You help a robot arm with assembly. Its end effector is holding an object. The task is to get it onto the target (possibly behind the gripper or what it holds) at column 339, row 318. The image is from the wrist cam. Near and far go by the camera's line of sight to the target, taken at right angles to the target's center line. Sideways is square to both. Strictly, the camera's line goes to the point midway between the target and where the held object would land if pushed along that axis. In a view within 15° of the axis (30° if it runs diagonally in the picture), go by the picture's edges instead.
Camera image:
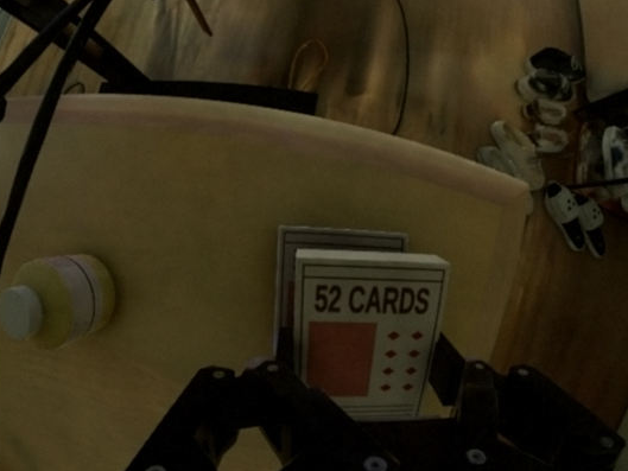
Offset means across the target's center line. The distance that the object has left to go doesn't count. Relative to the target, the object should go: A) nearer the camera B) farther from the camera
A
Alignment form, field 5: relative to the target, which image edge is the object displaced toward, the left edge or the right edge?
Right edge
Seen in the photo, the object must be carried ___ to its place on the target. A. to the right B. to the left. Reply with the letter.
B
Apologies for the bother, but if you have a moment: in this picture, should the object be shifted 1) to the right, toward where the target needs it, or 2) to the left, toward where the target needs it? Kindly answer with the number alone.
2
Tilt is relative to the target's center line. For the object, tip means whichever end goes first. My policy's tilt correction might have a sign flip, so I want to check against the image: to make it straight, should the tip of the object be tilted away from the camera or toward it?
The tip should be tilted away from the camera.
